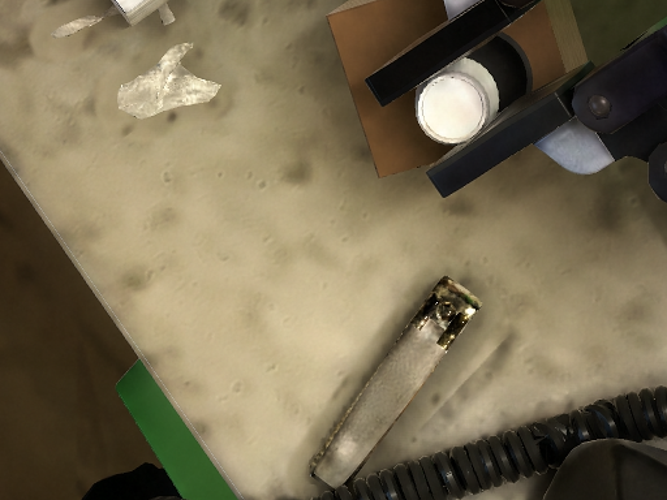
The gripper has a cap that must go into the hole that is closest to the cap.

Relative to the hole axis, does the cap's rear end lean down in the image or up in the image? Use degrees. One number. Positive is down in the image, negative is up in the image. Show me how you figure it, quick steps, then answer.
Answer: Leading end at [457, 99]
10 mm back along its center line: [454, 103]
If it were straight, that would be at [446, 109]
The difference has a component of 5.6 px up in the image
At about 4.65 px/mm, that's 5.6 / 4.65 = 1.2 mm
Its rear end leans asin(1.2 / 10) = 7° that way, so its leading end points down in the image
So: -7

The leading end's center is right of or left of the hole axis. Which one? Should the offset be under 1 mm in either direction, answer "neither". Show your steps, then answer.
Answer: Leading end at [457, 99], hole at [482, 78]
Gap along the axis ≈ 7.9 mm
Pushed straight in, it lands at [465, 91]
Its miss has a component of 16.3 px left
Scale that way ≈ 4.53 px/mm
Offset = 16.3 / 4.53 = 3.6 mm
So: left

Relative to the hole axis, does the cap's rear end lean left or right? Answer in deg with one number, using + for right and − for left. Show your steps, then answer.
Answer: Leading end at [457, 99]
10 mm back along its center line: [454, 103]
If it were straight, that would be at [446, 109]
The difference has a component of 7.5 px right
At about 4.66 px/mm, that's 7.5 / 4.66 = 1.6 mm
Its rear end leans asin(1.6 / 10) = 9° that way, so its leading end points left
So: +9

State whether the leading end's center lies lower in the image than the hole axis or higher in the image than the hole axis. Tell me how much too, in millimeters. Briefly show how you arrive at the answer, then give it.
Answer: Leading end at [457, 99], hole at [482, 78]
Gap along the axis ≈ 7.9 mm
Pushed straight in, it lands at [465, 91]
Its miss has a component of 14.0 px down in the image
Scale that way ≈ 4.53 px/mm
Offset = 14.0 / 4.53 = 3.1 mm
So: 3.1 mm lower

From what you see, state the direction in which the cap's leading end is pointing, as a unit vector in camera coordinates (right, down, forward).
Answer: [0.13, -0.18, 0.98]
